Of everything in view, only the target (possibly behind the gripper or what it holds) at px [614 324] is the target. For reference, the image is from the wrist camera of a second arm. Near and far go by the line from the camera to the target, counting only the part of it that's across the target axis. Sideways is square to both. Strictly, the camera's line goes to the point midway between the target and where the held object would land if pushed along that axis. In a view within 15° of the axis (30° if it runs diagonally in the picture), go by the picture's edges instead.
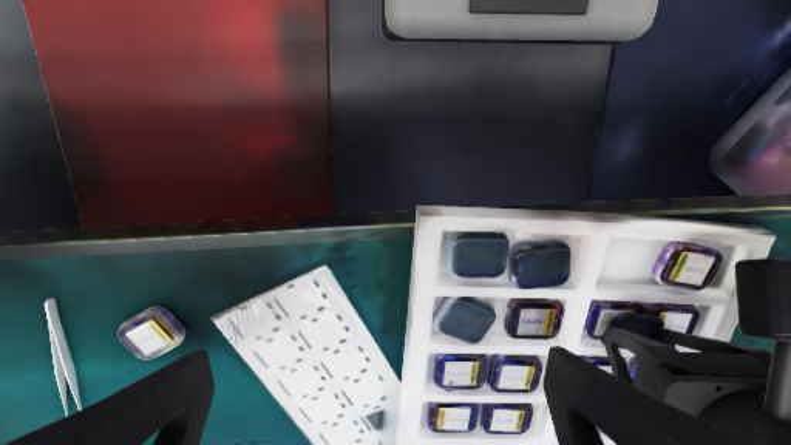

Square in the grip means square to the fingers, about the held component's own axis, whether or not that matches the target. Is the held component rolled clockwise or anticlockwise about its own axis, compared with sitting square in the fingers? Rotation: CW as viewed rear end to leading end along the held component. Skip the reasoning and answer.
Clockwise
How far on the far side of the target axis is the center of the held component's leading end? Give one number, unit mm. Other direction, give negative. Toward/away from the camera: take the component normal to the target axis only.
13.0
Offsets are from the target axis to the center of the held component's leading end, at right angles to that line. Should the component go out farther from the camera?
No
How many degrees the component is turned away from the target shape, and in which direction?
9° clockwise
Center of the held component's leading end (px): (632,331)
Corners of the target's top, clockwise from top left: (602,310), (636,311), (627,337), (594,337)
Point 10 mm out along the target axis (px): (621,331)
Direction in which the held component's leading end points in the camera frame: [-0.03, -0.50, 0.87]
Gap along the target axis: 3.6 mm
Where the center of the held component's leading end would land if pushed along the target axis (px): (629,328)
